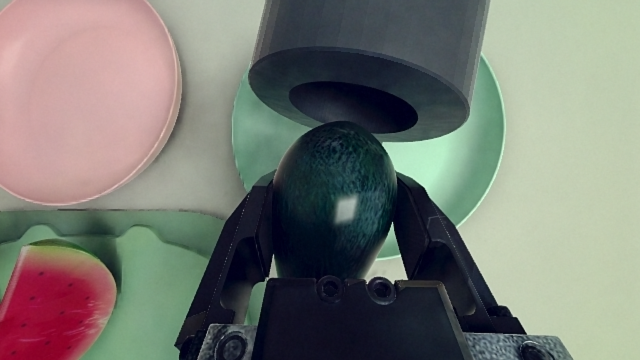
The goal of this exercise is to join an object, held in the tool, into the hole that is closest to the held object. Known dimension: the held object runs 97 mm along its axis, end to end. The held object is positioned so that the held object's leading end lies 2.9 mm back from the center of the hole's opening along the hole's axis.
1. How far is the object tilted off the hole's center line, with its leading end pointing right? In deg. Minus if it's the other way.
0
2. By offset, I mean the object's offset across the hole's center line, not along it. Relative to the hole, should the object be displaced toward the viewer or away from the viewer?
Toward the viewer
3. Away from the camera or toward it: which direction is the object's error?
Away from the camera.
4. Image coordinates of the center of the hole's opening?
x=351, y=113
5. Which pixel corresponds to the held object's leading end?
x=348, y=122
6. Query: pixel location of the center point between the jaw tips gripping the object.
x=332, y=178
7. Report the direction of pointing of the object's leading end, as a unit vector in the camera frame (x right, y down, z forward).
[0.21, -0.98, 0.05]
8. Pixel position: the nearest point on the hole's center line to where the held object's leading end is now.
x=349, y=119
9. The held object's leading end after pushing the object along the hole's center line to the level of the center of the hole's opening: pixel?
x=349, y=116
